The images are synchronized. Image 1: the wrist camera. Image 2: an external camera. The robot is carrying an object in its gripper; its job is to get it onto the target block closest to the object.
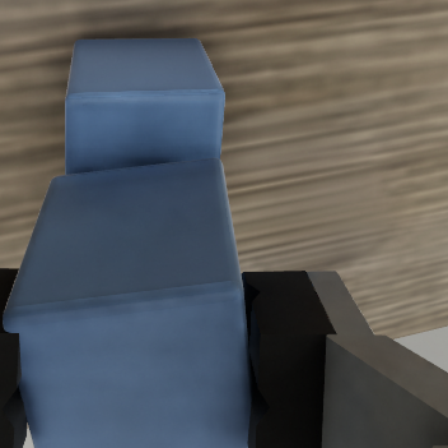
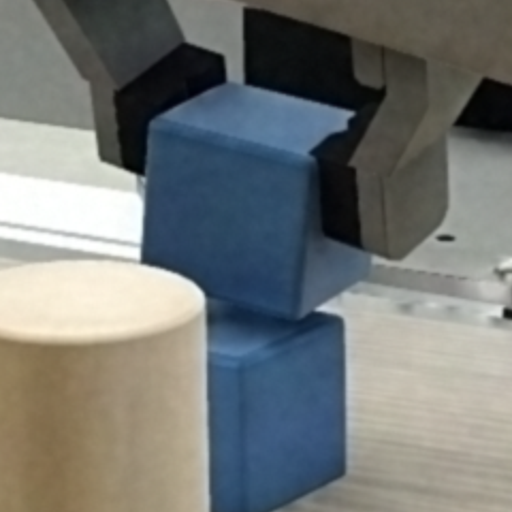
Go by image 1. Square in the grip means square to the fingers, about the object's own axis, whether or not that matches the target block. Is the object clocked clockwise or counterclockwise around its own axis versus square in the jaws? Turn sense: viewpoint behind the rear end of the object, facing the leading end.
counterclockwise
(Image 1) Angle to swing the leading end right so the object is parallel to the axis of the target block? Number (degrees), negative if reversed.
-7
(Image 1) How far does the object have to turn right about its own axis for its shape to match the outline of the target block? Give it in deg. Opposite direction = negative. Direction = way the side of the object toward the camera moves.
9
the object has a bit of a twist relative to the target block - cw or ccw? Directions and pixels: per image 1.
ccw
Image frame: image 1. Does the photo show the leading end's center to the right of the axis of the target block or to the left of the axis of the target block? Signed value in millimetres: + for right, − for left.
-0.9
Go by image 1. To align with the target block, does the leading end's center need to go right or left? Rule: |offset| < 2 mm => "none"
none
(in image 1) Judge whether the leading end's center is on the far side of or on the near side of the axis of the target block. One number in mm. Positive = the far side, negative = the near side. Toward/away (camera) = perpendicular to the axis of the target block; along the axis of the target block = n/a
9.2
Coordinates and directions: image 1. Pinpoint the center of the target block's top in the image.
(145, 168)
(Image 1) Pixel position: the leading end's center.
(146, 230)
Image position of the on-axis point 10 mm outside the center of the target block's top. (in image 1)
(149, 206)
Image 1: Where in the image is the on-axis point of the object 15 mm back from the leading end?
(140, 305)
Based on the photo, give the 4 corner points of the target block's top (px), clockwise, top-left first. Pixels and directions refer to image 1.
(62, 97), (227, 91), (216, 231), (64, 244)
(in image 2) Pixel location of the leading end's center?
(255, 278)
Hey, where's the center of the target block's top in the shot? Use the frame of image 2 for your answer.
(222, 321)
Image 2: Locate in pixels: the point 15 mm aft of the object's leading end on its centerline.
(264, 192)
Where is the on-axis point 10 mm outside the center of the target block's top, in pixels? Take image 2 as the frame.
(221, 262)
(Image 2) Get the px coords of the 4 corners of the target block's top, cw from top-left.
(96, 330), (205, 284), (347, 312), (241, 361)
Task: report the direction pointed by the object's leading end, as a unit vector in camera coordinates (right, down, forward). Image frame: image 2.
[-0.09, 0.92, 0.37]
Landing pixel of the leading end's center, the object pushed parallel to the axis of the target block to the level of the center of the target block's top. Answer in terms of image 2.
(255, 306)
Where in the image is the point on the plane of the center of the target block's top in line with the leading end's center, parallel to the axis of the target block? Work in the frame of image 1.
(144, 212)
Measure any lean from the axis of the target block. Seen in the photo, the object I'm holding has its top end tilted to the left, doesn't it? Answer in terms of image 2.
No
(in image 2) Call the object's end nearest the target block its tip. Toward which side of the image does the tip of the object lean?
Left
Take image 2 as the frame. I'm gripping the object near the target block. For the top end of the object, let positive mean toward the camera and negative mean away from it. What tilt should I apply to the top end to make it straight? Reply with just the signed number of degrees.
-3
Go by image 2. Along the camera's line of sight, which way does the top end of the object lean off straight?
Toward the camera
